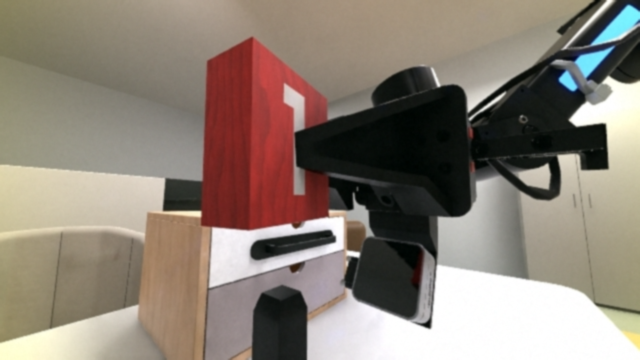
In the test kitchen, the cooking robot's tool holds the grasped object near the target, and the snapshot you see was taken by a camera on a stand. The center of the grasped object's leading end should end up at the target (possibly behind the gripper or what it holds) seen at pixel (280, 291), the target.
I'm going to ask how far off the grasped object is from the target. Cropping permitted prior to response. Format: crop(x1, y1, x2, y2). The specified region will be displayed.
crop(140, 110, 380, 350)
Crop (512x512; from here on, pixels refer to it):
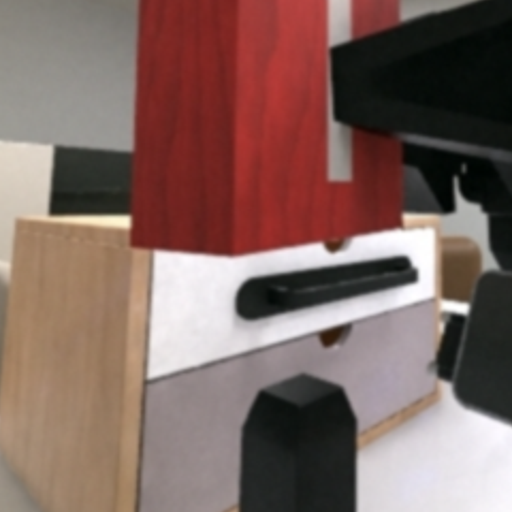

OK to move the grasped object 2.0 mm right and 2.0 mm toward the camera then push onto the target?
Not yet. Roll the grasped object 13° clockwise, as seen from its tail end. Then make that move, and push it straight on.

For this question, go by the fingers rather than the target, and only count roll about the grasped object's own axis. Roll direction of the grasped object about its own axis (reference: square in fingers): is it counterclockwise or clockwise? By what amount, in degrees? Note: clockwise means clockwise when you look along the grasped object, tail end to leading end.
Counterclockwise, 12°
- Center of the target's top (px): (300, 387)
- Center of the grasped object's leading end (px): (290, 237)
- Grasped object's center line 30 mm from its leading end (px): (291, 48)
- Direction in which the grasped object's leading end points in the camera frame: [0.01, 1.00, -0.09]
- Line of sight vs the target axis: 69°
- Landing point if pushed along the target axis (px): (286, 382)
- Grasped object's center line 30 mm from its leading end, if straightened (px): (295, 50)
